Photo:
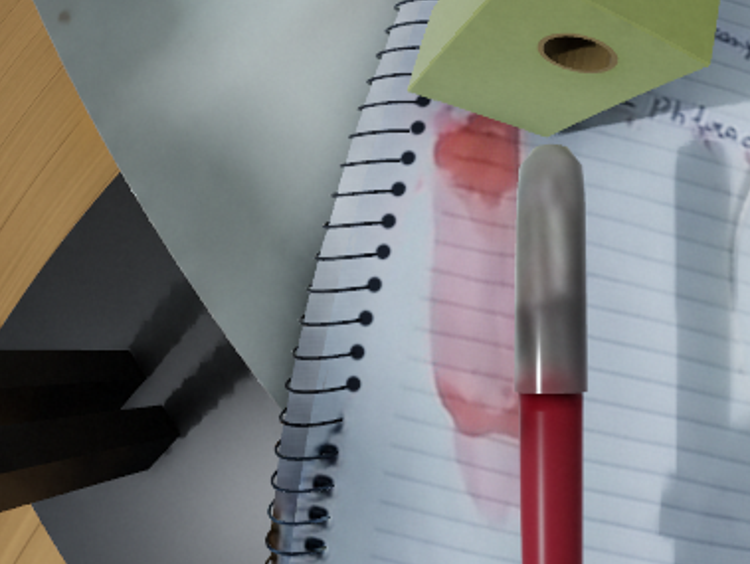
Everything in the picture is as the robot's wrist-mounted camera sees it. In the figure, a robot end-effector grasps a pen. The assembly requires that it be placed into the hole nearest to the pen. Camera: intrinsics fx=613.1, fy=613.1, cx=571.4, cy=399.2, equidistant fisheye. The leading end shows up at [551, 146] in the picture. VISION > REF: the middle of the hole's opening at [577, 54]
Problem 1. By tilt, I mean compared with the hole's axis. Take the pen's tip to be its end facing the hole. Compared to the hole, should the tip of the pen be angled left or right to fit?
Right.
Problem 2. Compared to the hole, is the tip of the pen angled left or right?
Left.
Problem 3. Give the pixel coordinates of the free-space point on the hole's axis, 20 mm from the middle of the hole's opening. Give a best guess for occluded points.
[554, 155]
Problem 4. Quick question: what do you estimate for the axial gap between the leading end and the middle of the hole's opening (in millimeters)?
18.6 mm
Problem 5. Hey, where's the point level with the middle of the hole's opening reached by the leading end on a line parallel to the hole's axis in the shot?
[573, 52]
